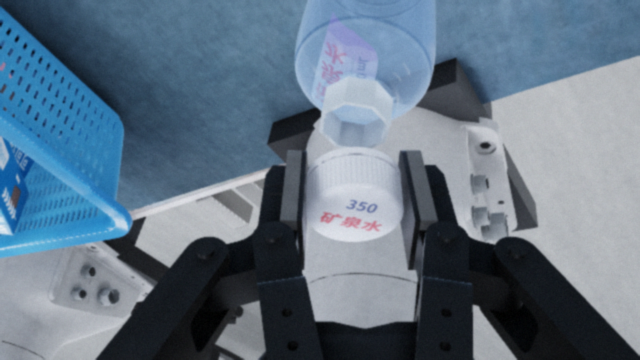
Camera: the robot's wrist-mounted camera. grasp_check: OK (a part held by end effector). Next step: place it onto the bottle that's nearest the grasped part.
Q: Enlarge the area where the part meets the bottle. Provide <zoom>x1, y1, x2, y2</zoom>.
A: <zoom>290, 90, 470, 270</zoom>
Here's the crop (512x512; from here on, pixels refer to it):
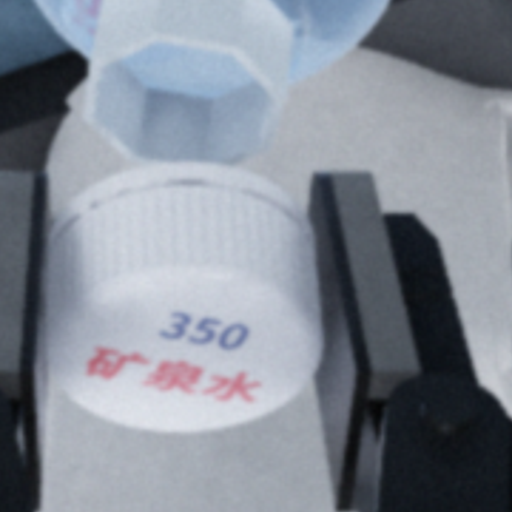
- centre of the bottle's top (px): (182, 107)
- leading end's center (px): (179, 250)
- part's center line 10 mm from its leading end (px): (182, 314)
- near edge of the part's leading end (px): (192, 159)
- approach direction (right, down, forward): [0.14, -0.80, 0.58]
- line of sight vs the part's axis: 50.8°
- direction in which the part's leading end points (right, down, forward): [0.00, -0.78, 0.63]
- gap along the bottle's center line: 21.7 mm
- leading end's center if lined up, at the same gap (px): (163, 238)
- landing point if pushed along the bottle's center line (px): (197, 119)
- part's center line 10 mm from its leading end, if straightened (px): (170, 316)
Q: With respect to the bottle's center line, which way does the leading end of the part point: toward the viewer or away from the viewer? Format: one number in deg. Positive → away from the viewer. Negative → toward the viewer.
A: 3.2
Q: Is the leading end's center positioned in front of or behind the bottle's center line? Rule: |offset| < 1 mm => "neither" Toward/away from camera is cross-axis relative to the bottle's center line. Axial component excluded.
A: behind
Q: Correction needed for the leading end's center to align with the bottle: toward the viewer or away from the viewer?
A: toward
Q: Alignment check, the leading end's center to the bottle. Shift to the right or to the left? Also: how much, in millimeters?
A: 2.2 mm left
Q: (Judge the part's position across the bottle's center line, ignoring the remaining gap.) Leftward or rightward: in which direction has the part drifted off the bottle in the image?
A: Rightward
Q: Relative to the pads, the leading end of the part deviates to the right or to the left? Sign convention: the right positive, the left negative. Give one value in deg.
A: -0.2
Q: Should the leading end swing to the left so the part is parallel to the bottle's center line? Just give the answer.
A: no
